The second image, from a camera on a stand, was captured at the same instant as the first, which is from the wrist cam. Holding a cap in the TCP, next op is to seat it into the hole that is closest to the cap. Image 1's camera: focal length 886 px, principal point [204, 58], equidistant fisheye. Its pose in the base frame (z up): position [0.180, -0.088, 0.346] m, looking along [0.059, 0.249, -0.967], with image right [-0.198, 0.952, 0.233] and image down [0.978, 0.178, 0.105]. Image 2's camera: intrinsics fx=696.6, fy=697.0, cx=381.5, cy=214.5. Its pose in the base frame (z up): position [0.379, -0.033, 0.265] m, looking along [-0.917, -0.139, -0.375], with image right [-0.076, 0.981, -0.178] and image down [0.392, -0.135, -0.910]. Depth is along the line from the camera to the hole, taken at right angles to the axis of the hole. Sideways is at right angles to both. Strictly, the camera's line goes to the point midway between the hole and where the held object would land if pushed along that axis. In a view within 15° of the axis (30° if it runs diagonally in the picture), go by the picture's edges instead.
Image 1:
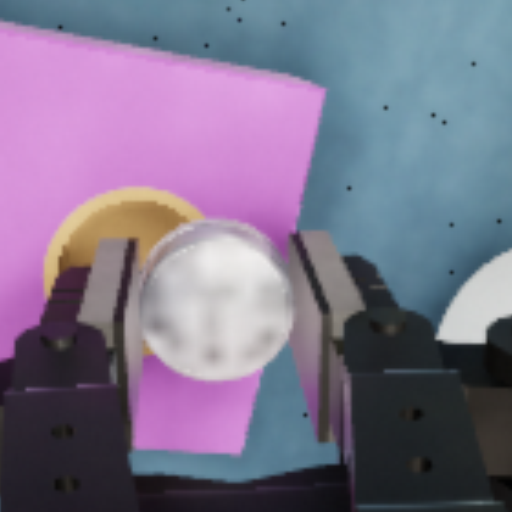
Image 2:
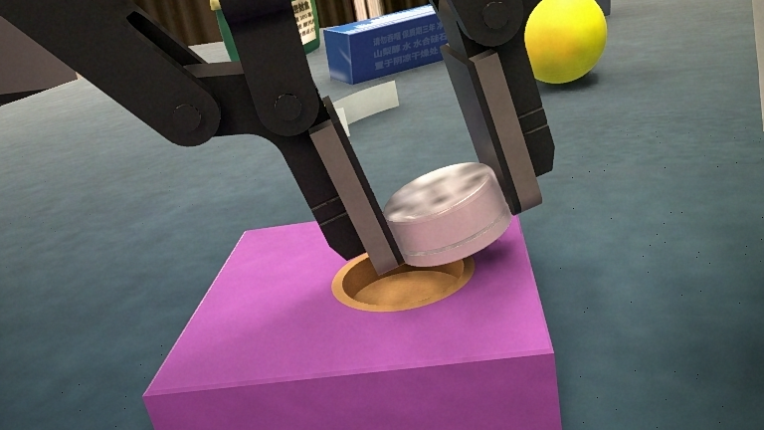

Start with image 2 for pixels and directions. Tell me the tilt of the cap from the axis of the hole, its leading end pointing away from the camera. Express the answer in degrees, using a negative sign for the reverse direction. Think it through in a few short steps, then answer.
If it were straight, the cap would be seen about 65° from end-on
It's seen about 66° from end-on
Its tail end leans 66 - 65 = 1° away from the camera, so its leading end points toward the camera
So: -1

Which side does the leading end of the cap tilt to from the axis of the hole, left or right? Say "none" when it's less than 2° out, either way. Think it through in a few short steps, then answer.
Leading end at [454, 233]
10 mm back along its center line: [439, 196]
If it were straight, that would be at [448, 194]
The difference has a component of 9.4 px left
At about 4.41 px/mm, that's 9.4 / 4.41 = 2.1 mm
Its tail end leans asin(2.1 / 10) = 12° that way, so its leading end points right
So: right

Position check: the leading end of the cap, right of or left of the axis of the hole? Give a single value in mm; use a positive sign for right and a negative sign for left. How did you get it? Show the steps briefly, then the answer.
Leading end at [454, 233], hole at [402, 273]
Gap along the axis ≈ 7.7 mm
Pushed straight in, it lands at [459, 263]
Its miss has a component of 57.6 px right
Scale that way ≈ 4.22 px/mm
Offset = 57.6 / 4.22 = 13.6 mm
So: +13.6
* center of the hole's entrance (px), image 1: [134, 275]
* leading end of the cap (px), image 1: [214, 290]
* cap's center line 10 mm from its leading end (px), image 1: [216, 309]
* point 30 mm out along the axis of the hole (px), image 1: [165, 339]
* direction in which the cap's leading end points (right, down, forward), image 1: [-0.02, -0.07, 1.00]
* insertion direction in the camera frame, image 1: [-0.23, -0.11, 0.97]
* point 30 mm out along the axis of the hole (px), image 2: [380, 154]
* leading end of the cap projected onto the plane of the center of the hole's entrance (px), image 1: [205, 276]
